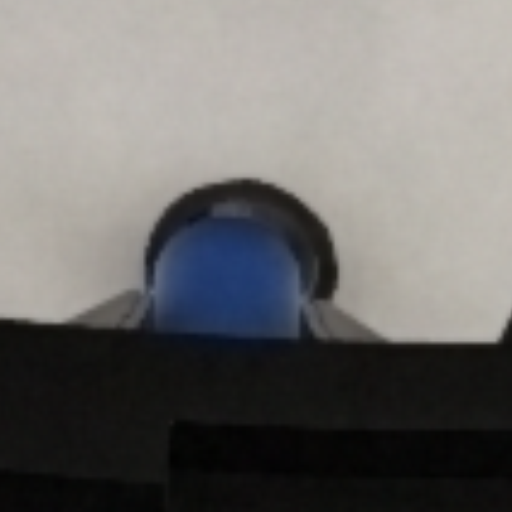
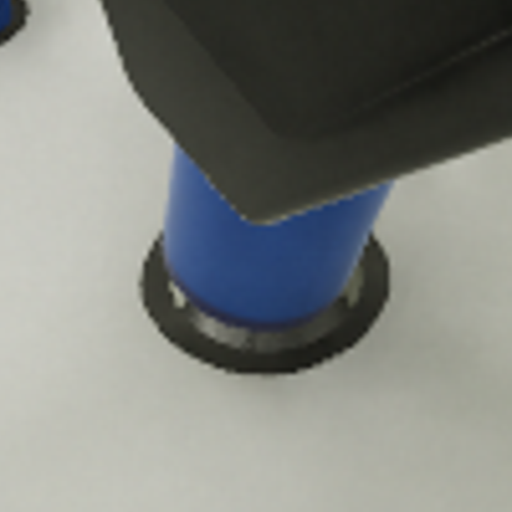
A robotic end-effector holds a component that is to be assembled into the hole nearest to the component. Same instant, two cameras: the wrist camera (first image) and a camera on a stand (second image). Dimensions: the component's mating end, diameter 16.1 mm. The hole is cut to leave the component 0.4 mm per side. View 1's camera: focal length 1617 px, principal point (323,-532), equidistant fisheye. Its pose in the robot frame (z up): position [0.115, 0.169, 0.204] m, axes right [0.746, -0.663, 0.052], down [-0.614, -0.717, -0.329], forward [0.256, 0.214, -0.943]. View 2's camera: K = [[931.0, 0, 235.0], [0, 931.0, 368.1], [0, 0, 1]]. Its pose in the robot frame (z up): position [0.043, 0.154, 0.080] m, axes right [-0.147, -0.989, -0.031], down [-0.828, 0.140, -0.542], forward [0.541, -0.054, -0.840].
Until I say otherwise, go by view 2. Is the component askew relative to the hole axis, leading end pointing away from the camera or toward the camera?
Away
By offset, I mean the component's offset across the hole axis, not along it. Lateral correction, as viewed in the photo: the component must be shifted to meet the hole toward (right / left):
Right
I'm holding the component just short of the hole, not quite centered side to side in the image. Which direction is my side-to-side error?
Leftward.
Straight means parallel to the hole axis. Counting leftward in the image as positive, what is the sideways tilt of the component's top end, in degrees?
-10°
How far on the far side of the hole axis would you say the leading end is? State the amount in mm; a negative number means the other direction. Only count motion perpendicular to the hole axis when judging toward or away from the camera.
-1.5
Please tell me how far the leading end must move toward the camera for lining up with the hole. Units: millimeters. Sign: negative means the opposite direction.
-1.5
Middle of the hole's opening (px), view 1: (242,271)
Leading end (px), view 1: (227,279)
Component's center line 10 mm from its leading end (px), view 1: (225,312)
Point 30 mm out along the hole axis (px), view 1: (242,319)
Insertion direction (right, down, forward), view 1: [-0.05, 0.33, 0.94]
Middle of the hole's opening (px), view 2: (266,271)
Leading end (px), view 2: (256,250)
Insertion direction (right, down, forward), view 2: [0.03, 0.54, 0.84]
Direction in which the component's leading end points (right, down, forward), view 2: [-0.14, 0.43, 0.89]
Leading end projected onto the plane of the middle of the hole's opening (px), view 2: (257,284)
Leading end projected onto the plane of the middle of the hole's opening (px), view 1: (227,272)
